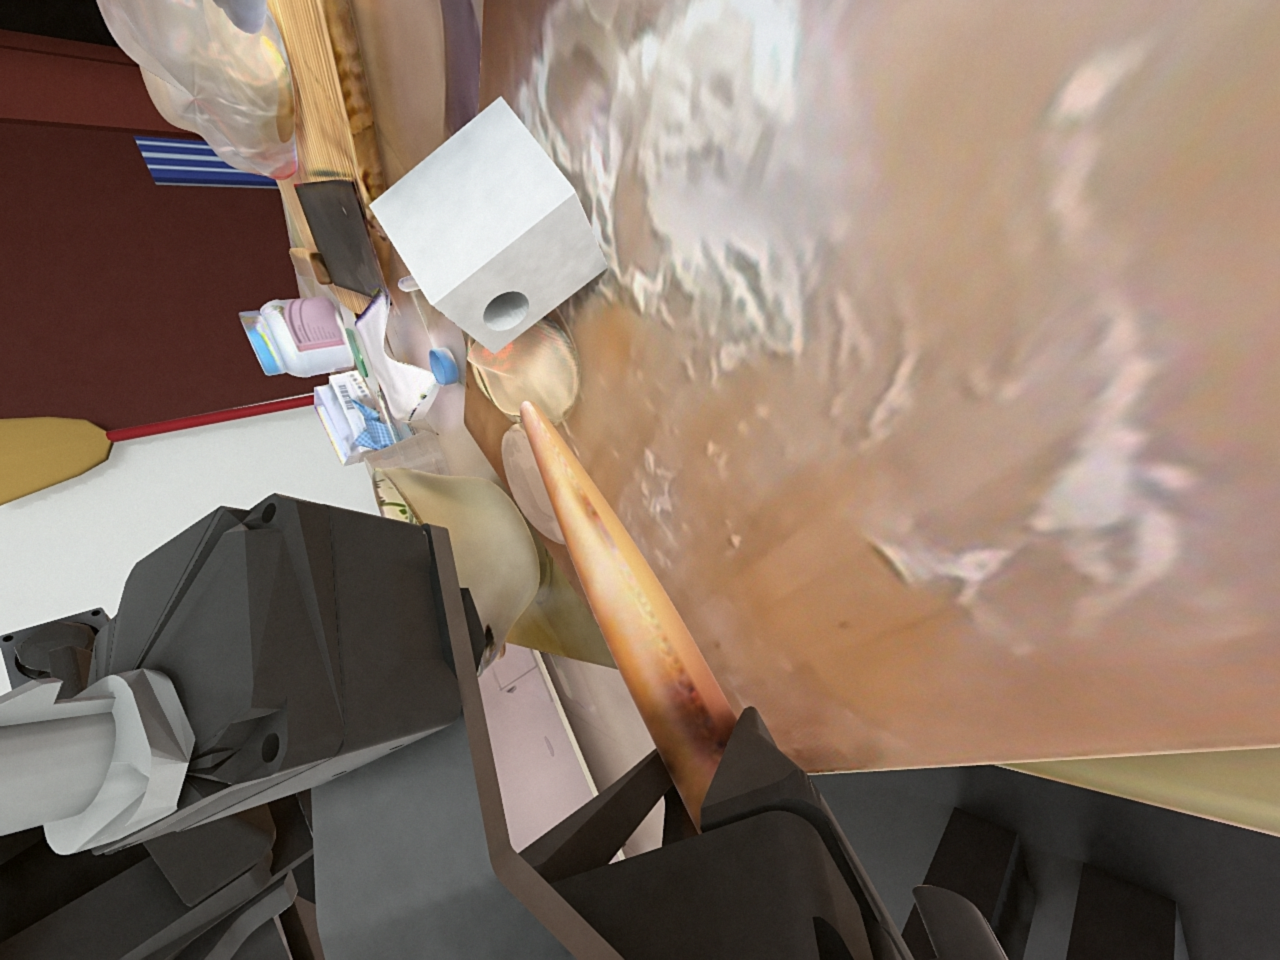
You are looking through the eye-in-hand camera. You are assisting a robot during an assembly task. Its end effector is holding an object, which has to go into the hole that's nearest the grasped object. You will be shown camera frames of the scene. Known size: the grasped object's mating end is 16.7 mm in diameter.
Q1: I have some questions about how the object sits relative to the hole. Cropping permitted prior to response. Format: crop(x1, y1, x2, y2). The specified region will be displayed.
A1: crop(320, 210, 670, 560)
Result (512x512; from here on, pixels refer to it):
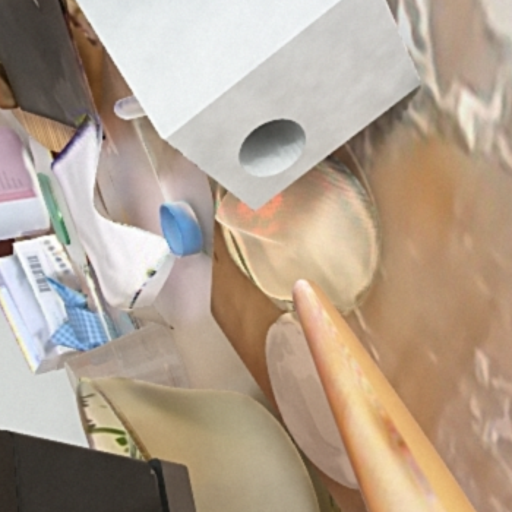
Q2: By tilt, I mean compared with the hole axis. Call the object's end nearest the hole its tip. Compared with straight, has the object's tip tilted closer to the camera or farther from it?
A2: Closer to the camera.
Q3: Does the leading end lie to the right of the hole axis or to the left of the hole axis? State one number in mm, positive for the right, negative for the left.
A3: -11.7
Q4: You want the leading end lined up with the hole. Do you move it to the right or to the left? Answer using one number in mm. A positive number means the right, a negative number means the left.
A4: 11.7
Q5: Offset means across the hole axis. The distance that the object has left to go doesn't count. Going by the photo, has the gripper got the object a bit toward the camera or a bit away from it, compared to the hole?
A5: A bit toward the camera, 1.1 mm.
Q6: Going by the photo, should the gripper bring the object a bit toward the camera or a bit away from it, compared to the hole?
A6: A bit away from the camera, 1.1 mm.
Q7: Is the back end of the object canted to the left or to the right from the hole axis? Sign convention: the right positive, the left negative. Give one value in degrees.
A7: -5
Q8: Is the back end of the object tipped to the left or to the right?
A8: left
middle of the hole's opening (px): (273, 148)
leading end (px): (300, 282)
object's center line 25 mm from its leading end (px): (351, 379)
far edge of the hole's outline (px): (285, 169)
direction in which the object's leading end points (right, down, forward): [-0.47, -0.88, 0.07]
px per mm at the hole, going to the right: 4.2
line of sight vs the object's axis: 71°
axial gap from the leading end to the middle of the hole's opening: 34.4 mm
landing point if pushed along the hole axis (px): (229, 171)
